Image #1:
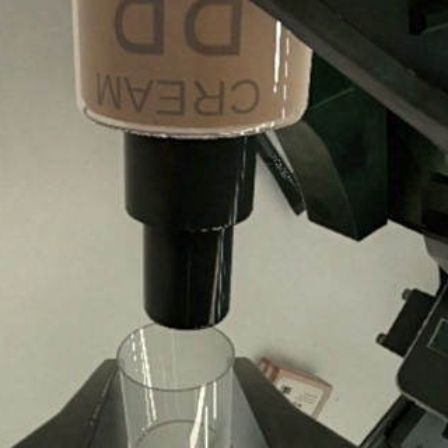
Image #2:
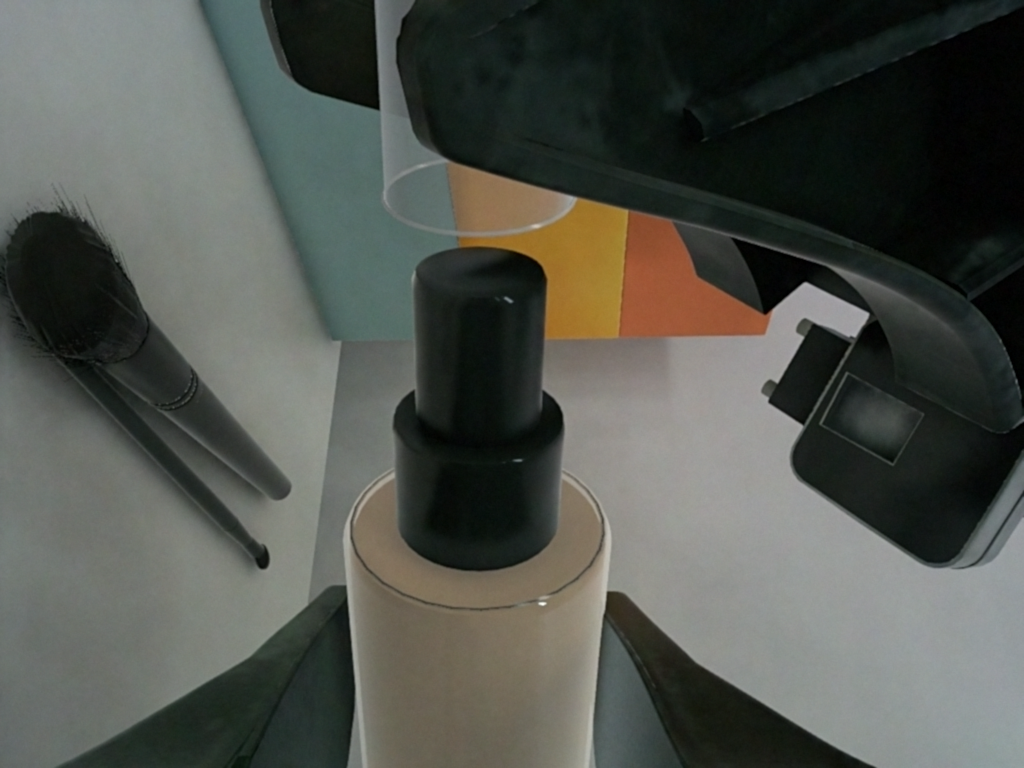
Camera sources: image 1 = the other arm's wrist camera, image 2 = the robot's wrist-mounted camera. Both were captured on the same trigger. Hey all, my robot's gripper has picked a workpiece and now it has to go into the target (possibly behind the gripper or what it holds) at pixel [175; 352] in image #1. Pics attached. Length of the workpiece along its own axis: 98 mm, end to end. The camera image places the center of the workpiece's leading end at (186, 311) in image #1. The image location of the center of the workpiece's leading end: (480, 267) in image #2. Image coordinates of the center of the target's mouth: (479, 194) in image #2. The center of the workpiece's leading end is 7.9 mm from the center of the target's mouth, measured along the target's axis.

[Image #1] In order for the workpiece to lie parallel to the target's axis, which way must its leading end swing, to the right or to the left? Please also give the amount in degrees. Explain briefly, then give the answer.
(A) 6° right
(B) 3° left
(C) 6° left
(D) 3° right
Leading end at (186, 311)
50 mm back along its center line: (192, 34)
If it were straight, that would be at (175, 37)
The difference has a component of 17.4 px to the right
At about 6.41 px/mm, that's 17.4 / 6.41 = 2.7 mm
Its tail end leans asin(2.7 / 50) = 3° that way, so its leading end points to the left
Answer: D
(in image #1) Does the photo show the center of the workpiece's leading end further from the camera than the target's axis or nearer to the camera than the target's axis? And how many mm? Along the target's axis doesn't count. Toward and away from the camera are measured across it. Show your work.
Image #1: leading end at (186, 311), target at (175, 352)
Image #2: leading end at (480, 267), target at (479, 194)
Let g be the gap along the axis, d the offset away from image #1's camera, and s the offset to the right in image #1
s ≈ 2.4 mm
In image #1 it looks 7.3 mm out along the axis: 0.81 g + 0.59 d - 0.01 s = 7.3
In image #2 it looks 0.0 mm across the axis (right is positive): -0.82 d + 0.57 s = 0.0
Solving: g = 7.8 mm, d = 1.7 mm
Answer: further, 1.7 mm
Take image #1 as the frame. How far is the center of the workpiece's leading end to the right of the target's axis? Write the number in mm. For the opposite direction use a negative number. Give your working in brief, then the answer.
Leading end at (186, 311), target at (175, 352)
Gap along the axis ≈ 7.9 mm
Pushed straight in, it lands at (187, 346)
Its miss has a component of 12.4 px to the right
Scale that way ≈ 5.22 px/mm
Offset = 12.4 / 5.22 = 2.4 mm
Answer: 2.4
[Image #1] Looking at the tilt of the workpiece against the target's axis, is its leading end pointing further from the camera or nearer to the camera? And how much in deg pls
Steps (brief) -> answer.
If it were straight, the workpiece would be seen about 57° from end-on
It's seen about 61° from end-on
Its tail end leans 61 - 57 = 4° further from the camera, so its leading end points nearer to the camera
Answer: nearer, 4°
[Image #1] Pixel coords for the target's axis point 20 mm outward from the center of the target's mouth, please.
(170, 259)
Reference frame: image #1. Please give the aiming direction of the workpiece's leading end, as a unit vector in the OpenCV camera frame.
[0.00, 0.92, 0.39]
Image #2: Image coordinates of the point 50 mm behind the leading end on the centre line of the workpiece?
(477, 585)
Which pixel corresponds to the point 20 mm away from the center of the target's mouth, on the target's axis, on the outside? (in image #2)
(481, 340)
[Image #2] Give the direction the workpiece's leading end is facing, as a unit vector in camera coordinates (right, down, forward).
[0.02, -0.86, -0.50]
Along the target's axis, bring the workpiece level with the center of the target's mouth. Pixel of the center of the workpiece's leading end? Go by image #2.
(479, 205)
